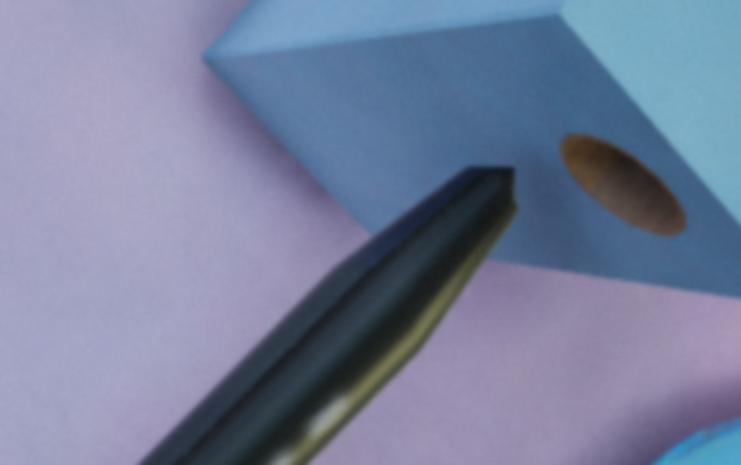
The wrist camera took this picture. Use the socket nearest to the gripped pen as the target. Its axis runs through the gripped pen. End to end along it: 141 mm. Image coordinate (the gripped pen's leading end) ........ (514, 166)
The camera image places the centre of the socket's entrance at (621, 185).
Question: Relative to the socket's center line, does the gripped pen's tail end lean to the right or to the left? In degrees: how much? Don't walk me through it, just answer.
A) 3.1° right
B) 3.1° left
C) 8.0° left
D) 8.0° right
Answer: B
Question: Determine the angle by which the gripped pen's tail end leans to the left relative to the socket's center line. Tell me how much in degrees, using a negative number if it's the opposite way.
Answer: 3.1
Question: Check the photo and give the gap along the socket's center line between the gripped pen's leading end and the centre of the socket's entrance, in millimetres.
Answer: 4
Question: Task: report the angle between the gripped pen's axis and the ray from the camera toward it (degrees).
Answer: 73.9
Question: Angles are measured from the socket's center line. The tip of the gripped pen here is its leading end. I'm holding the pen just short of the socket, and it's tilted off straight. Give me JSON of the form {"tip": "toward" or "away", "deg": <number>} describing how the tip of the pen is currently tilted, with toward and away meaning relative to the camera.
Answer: {"tip": "toward", "deg": 2.3}
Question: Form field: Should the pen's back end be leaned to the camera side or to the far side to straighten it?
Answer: The back end should be leaned 2.3° to the camera side.
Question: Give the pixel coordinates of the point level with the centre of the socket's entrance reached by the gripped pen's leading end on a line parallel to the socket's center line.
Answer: (542, 135)
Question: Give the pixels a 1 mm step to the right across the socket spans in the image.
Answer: 12.2
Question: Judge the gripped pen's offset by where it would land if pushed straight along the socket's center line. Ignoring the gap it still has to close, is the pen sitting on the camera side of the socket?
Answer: No
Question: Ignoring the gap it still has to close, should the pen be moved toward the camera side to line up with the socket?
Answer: Yes
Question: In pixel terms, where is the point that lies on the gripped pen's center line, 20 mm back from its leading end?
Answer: (349, 334)
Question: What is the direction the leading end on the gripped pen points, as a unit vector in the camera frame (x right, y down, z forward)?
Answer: [0.70, -0.71, -0.01]
